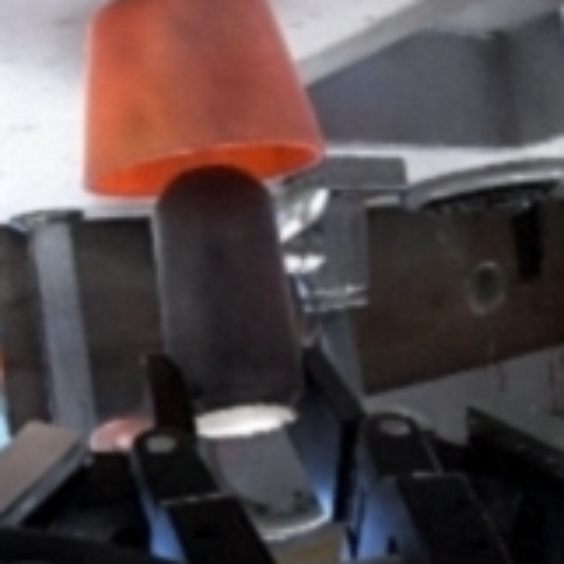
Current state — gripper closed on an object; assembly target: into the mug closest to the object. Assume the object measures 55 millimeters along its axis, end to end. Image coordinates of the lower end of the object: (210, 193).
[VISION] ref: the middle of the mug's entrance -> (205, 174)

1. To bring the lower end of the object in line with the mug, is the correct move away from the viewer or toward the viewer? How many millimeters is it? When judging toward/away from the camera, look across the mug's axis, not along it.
Unclear from this view: somewhere between 14.0 mm toward and 5.0 mm away. I'd look again from closer, or from another side.
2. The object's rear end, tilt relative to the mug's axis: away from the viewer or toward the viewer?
Toward
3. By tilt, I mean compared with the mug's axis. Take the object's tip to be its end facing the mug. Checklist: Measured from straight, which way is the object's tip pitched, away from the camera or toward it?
The tip is pitched 22° away from the camera.
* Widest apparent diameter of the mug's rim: 226 px
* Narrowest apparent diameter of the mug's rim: 43 px
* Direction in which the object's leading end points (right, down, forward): [-0.05, -0.89, 0.46]
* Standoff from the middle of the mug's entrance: 4.6 mm
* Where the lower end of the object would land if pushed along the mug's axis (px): (207, 174)
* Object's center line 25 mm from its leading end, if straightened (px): (225, 300)
